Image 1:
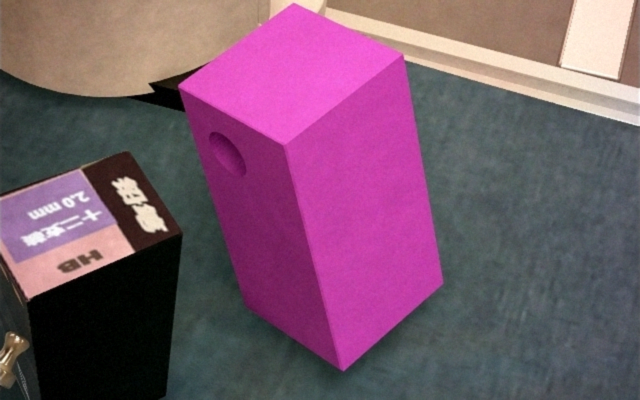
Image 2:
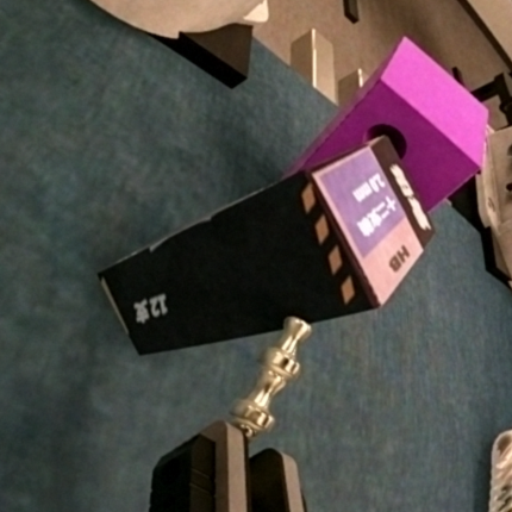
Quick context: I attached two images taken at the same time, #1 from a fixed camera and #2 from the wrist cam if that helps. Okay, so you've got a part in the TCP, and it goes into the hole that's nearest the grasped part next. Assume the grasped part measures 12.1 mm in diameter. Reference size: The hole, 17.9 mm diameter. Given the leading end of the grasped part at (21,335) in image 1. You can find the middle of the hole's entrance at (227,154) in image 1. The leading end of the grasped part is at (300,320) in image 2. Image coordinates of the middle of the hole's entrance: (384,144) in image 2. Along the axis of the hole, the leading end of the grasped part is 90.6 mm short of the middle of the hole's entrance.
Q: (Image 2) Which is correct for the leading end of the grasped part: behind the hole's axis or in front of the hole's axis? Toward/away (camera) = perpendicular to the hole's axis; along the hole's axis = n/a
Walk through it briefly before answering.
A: Image 2: leading end at (300,320), hole at (384,144)
Image 1: leading end at (21,335), hole at (227,154)
Let g be the gap along the axis, d the offset away from image 2's camera, and s the offset to the right in image 2
s ≈ 0.0 mm
In image 2 it looks 52.4 mm out along the axis: 0.52 g + 0.86 d = 52.4
In image 1 it looks 84.1 mm out along the axis: 0.92 g + 0.17 d - 0.36 s = 84.1
Solving: g = 90.2 mm, d = 6.4 mm
So: Behind
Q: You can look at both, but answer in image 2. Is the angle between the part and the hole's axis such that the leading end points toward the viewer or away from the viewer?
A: Toward
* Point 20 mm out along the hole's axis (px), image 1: (182,188)
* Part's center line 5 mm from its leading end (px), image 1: (11,349)
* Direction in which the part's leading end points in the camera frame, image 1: [0.51, -0.83, 0.23]
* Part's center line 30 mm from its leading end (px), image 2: (250,418)
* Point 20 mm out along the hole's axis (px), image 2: (372,170)
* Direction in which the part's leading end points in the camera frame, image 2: [0.46, -0.78, 0.43]
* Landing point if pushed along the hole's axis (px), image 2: (378,157)
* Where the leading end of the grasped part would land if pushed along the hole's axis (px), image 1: (235,171)
